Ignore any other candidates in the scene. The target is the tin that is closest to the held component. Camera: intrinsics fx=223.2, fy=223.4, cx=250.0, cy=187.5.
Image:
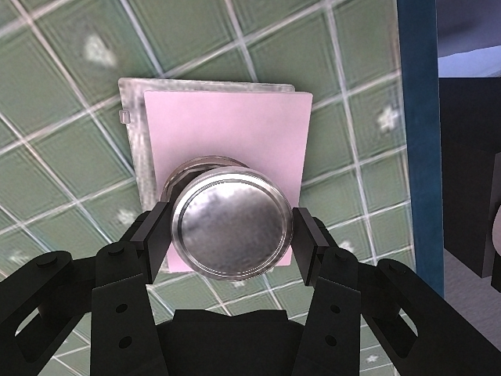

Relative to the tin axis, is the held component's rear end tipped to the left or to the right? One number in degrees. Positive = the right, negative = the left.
-1

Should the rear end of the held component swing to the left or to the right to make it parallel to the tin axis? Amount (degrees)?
right, 1 deg

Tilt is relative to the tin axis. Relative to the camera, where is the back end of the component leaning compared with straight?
Toward the camera
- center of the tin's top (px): [214, 213]
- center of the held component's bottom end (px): [233, 223]
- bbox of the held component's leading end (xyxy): [173, 166, 290, 272]
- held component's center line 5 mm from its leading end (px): [233, 227]
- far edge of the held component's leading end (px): [227, 272]
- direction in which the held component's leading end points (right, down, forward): [-0.06, -0.30, 0.95]
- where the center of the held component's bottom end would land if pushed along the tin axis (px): [233, 215]
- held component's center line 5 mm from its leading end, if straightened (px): [232, 228]
